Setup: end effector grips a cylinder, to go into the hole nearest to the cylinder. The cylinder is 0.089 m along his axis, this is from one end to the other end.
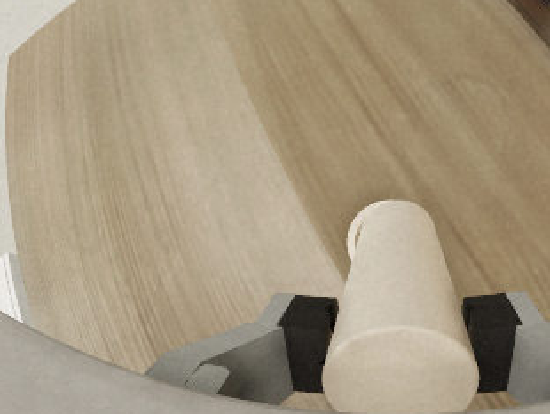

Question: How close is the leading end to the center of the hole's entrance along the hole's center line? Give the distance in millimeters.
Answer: Unclear when looking along the axis: about 22 to 42 mm. A side view would help.

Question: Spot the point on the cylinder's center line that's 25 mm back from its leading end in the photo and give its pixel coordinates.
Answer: (398, 260)

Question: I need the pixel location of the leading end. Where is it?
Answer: (398, 235)

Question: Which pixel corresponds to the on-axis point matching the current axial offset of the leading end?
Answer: (388, 237)

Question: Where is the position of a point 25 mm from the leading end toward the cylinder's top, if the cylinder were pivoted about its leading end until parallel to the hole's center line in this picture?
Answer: (398, 228)

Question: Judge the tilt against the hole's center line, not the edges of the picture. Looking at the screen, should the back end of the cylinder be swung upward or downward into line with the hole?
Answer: upward

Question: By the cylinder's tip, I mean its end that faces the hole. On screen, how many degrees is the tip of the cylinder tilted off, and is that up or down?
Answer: 25°, up

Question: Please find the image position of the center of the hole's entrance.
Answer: (389, 242)

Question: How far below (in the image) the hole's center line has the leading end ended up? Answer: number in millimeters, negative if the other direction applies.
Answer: -1

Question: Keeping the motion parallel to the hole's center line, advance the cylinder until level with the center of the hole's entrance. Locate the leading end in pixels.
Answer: (397, 240)

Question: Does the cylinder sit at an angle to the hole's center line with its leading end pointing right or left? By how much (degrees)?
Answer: 0 deg

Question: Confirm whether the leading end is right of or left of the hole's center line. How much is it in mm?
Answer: 4 mm right

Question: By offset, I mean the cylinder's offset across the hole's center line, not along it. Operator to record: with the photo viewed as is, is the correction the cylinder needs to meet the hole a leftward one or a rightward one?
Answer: Leftward

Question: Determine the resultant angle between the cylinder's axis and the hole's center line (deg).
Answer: 25
